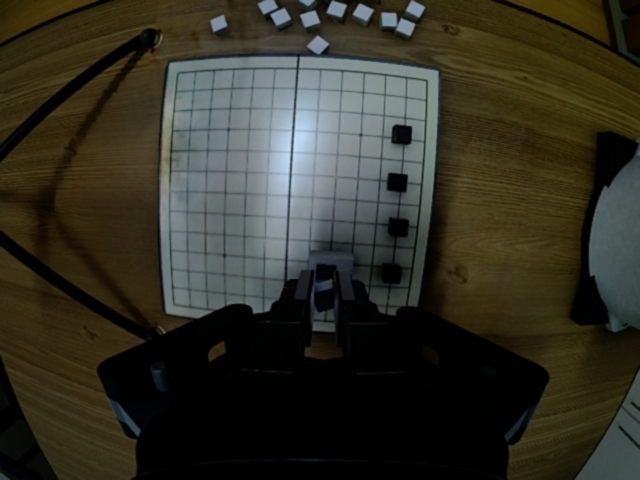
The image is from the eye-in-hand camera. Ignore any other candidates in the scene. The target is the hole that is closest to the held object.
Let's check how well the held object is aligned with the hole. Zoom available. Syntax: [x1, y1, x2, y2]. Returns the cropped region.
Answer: [270, 230, 370, 330]
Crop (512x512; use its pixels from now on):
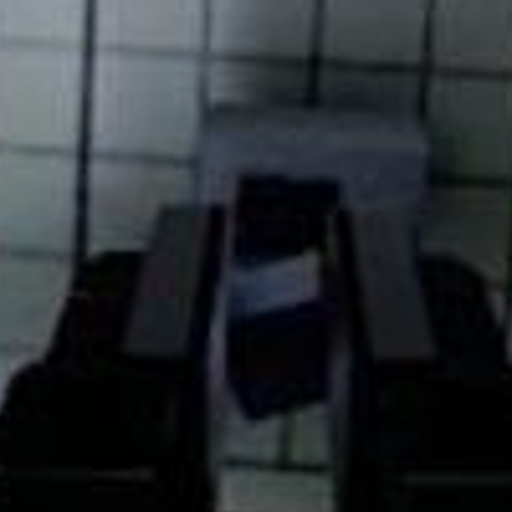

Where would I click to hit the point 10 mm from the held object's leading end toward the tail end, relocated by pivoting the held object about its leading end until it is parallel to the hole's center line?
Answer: (280, 350)

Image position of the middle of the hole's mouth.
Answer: (286, 225)

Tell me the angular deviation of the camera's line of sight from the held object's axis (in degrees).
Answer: 25 deg

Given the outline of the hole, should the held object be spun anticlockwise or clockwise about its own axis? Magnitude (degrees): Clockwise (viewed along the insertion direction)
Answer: clockwise, 23 deg

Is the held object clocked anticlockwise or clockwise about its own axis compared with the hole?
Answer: anticlockwise

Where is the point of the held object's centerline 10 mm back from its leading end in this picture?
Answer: (282, 358)

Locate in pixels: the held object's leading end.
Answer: (282, 313)

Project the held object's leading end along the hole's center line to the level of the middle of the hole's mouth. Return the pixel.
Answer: (285, 228)

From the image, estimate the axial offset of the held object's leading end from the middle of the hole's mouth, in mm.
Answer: 29.1 mm

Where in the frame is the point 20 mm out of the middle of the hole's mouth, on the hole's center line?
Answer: (284, 281)

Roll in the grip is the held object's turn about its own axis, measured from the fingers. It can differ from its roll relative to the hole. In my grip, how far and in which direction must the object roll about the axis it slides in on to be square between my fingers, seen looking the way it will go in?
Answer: 20° clockwise

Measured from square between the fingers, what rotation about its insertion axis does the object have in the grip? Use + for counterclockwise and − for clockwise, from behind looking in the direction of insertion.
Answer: 20°

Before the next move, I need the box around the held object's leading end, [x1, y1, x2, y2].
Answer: [211, 250, 351, 375]

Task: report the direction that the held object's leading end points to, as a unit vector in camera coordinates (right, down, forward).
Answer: [0.01, -0.28, 0.96]

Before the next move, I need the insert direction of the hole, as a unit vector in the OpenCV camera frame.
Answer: [0.03, -0.19, 0.98]

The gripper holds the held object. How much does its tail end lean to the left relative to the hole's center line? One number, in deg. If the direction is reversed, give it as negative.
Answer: -1

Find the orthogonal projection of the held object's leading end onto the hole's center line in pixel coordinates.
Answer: (283, 311)

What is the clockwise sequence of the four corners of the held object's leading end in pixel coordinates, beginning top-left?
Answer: (211, 283), (317, 250), (351, 343), (248, 375)
